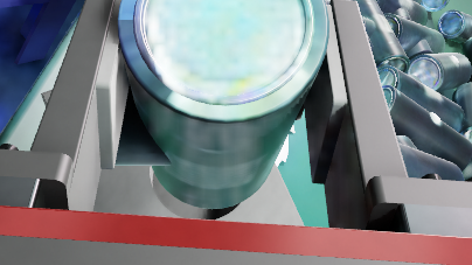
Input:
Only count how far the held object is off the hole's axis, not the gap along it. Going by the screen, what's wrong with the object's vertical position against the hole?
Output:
It's low
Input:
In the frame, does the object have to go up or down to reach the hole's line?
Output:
It has to go up in the frame.
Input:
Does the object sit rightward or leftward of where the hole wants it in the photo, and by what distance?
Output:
Rightward, 2.5 mm
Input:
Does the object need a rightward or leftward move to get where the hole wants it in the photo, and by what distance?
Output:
Leftward, 2.5 mm
